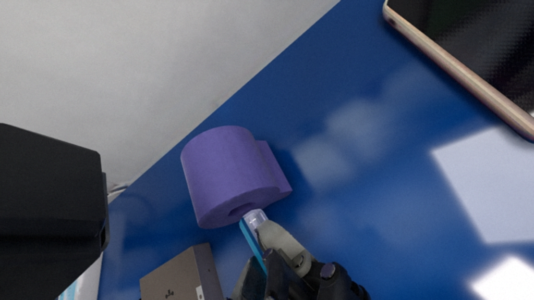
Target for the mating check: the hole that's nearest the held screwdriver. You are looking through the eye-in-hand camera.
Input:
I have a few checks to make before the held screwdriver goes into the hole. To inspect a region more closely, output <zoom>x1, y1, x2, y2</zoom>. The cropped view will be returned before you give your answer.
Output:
<zoom>190, 150, 290, 250</zoom>
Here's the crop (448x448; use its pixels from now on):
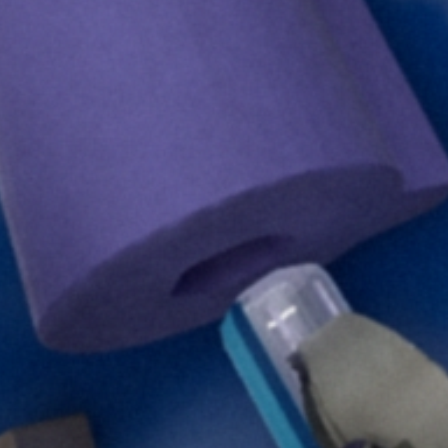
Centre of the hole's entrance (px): (234, 265)
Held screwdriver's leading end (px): (264, 287)
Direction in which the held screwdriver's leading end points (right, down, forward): [-0.54, -0.70, 0.46]
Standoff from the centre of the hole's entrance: 3.7 mm
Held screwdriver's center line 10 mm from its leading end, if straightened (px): (284, 337)
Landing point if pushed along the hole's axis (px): (257, 269)
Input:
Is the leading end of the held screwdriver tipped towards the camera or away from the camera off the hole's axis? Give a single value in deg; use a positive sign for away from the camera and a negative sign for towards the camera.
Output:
3
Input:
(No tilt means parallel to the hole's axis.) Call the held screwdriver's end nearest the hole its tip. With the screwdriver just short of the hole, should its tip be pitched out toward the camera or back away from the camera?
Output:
Out toward the camera
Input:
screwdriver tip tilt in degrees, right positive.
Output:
-8
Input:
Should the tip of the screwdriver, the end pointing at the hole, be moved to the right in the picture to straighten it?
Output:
Yes
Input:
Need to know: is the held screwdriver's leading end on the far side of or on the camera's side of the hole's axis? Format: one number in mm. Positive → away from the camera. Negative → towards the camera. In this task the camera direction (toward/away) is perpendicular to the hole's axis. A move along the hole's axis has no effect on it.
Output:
9.5
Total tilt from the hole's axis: 9°
